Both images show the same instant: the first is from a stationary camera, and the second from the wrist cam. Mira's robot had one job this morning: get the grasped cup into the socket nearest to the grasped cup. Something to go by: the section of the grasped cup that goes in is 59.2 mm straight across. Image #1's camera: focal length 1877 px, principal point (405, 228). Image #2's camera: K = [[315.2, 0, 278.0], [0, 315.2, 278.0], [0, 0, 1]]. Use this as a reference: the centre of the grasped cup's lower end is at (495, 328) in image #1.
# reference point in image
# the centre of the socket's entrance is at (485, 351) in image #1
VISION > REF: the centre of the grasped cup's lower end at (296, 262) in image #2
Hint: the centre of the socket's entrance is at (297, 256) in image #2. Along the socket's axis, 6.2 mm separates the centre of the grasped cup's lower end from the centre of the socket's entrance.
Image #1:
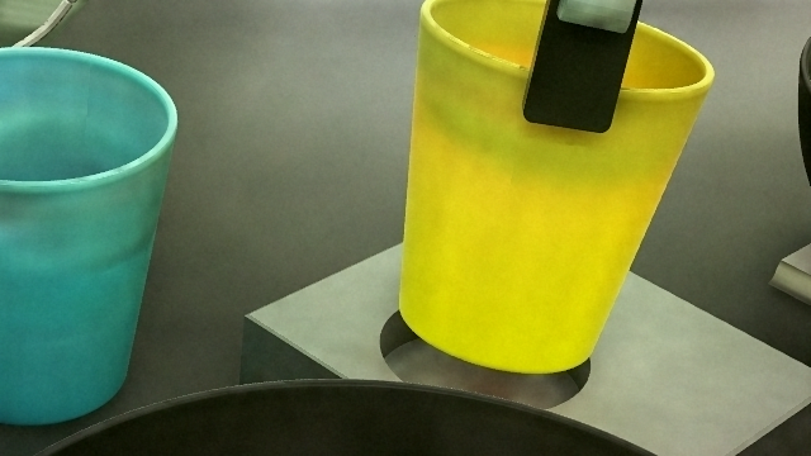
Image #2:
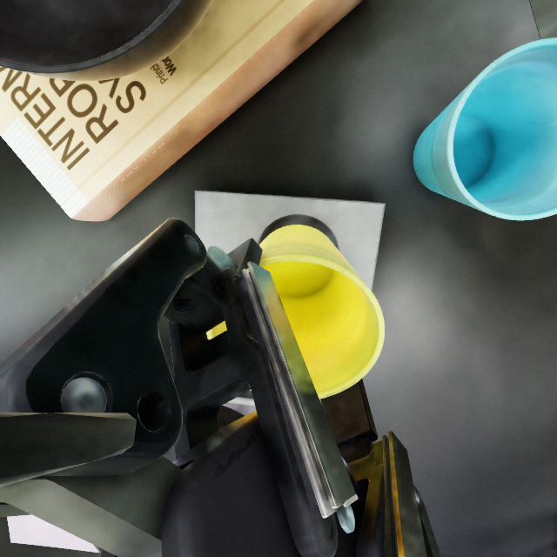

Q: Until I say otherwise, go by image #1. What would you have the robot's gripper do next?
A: Tilt the grasped cup's tail end 4° to the left and 9° toward the viewer, pivoting on its leading end. Shift the grasped cup 1.8 mm to the left and 2.5 mm toward the viewer. Then guide it straight in.
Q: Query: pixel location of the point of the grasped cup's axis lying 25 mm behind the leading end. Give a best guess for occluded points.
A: (514, 247)
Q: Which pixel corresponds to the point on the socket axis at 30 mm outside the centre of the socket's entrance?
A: (499, 259)
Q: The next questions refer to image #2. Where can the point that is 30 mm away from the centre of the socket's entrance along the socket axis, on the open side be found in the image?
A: (296, 266)
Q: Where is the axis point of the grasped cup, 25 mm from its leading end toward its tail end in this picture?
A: (296, 278)
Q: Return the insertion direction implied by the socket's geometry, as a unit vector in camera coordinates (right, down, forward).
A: [0.07, -0.27, 0.96]
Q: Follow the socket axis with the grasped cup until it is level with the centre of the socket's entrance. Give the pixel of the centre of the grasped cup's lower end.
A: (296, 260)
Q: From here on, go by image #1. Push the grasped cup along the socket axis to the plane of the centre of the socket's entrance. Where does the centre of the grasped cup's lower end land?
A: (492, 347)
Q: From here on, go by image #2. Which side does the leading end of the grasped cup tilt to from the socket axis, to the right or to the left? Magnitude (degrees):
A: 1° left
